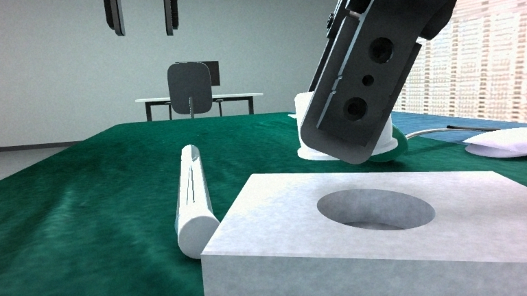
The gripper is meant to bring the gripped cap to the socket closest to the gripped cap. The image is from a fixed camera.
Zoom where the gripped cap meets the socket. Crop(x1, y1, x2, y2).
crop(237, 6, 527, 296)
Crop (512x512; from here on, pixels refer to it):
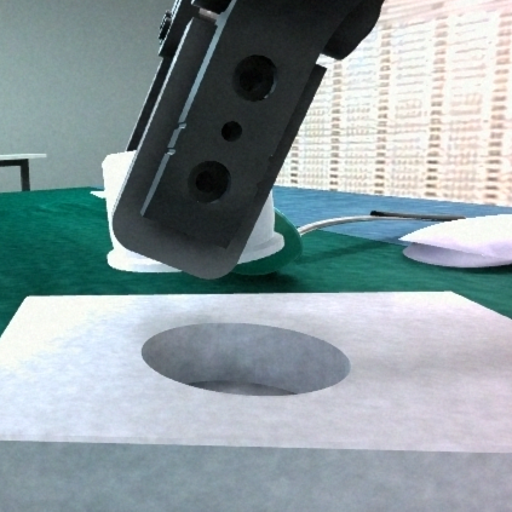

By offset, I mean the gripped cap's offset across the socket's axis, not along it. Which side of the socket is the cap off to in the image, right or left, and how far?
Left, 9 mm

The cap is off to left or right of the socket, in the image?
Left

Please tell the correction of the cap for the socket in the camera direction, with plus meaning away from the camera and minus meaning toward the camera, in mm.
-13 mm

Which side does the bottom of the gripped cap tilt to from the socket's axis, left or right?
right

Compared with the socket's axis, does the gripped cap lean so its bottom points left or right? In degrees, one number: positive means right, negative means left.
+6.1
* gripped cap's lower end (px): (192, 252)
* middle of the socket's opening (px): (240, 353)
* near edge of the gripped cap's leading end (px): (188, 271)
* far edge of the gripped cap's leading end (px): (195, 237)
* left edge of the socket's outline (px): (141, 347)
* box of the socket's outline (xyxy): [141, 322, 350, 396]
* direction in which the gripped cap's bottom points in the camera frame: [0.15, 0.98, 0.15]
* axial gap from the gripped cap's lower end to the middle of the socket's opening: 16 mm
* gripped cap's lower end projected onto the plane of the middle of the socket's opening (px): (192, 327)
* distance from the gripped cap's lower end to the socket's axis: 16 mm
